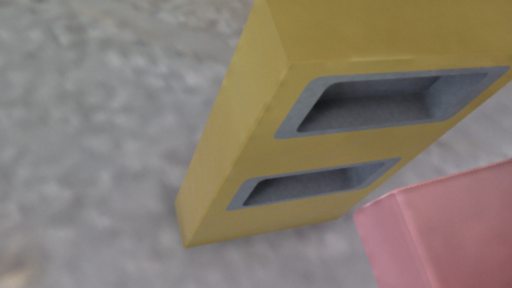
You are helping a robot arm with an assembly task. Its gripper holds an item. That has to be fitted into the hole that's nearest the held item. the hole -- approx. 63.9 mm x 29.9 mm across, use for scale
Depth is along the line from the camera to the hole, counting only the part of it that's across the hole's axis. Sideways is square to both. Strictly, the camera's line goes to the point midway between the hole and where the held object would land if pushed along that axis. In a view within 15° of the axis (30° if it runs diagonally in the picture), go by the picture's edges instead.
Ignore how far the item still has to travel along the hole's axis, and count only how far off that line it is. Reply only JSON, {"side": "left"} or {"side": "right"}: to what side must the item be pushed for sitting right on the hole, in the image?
{"side": "left"}
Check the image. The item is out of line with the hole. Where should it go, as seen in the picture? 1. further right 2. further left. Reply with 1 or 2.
2
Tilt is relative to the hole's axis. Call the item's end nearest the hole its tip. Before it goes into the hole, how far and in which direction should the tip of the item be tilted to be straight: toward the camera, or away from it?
7° away from the camera
